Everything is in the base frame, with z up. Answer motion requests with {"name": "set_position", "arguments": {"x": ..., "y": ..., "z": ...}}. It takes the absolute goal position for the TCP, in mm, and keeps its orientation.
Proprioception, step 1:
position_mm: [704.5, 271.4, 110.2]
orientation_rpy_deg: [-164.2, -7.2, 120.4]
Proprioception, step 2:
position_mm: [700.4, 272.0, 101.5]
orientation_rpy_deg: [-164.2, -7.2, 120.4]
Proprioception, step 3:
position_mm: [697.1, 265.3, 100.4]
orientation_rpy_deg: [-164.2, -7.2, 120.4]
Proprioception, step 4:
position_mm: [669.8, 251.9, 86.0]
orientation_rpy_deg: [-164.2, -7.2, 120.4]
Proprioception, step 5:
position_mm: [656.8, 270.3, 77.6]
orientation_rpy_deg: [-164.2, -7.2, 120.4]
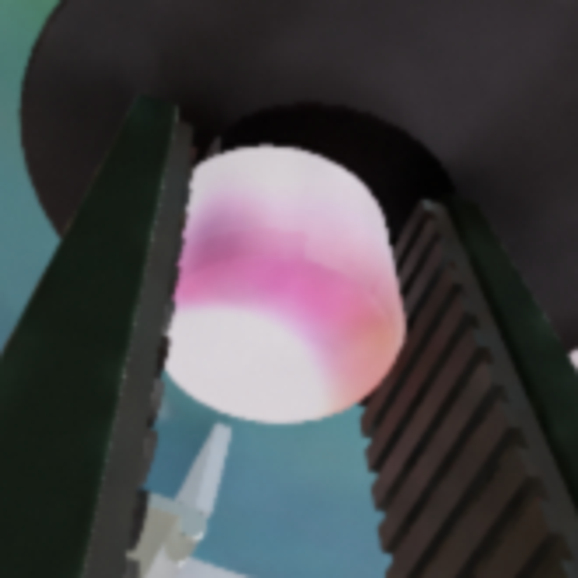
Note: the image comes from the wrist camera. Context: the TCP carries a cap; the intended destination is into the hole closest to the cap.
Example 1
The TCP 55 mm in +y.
{"name": "set_position", "arguments": {"x": 656.8, "y": 325.3, "z": 77.6}}
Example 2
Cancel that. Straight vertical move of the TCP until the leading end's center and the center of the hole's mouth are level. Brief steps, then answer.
Now at [656.8, 270.3, 77.6]
Move by [0.0, 0.0, -6.5]
x: 656.8 + 0.0 = 656.8
y: 270.3 + 0.0 = 270.3
z: 77.6 - 6.5 = 71.1
Final answer: {"name": "set_position", "arguments": {"x": 656.8, "y": 270.3, "z": 71.1}}
